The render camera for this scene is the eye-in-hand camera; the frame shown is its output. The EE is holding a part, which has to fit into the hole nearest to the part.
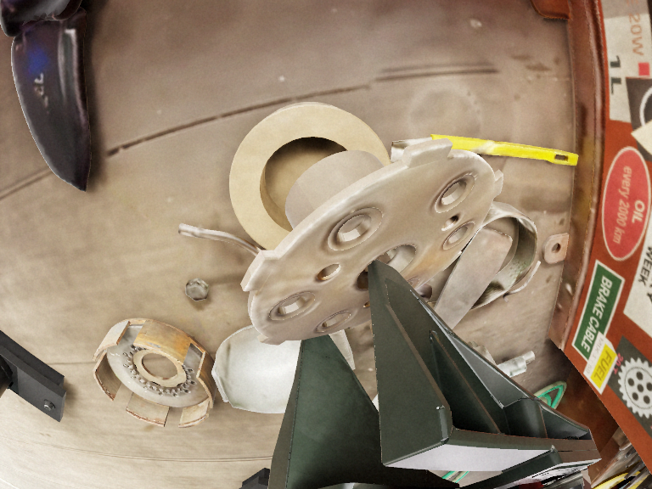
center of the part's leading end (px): (335, 192)
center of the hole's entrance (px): (311, 188)
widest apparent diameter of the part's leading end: 108 px
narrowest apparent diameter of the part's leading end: 64 px
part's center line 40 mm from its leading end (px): (383, 263)
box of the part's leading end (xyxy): [285, 149, 381, 229]
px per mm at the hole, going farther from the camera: 1.9
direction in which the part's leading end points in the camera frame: [-0.44, -0.75, 0.49]
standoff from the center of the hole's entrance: 20.9 mm
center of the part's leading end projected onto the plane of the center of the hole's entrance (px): (331, 180)
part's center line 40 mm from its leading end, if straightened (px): (347, 228)
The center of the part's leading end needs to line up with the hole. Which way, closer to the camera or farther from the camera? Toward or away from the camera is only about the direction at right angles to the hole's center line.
farther
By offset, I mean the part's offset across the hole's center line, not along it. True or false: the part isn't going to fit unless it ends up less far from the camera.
False
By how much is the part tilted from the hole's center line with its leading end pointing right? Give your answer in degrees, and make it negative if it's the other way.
-16.8
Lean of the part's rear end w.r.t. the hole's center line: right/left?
right
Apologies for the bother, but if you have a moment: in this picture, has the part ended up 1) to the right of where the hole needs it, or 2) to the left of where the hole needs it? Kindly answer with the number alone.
1
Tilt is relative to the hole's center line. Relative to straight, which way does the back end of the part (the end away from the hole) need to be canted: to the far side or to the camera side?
Camera side
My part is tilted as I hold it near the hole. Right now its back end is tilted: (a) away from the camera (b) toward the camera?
a
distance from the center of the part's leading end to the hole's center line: 10.6 mm
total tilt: 37.1 deg
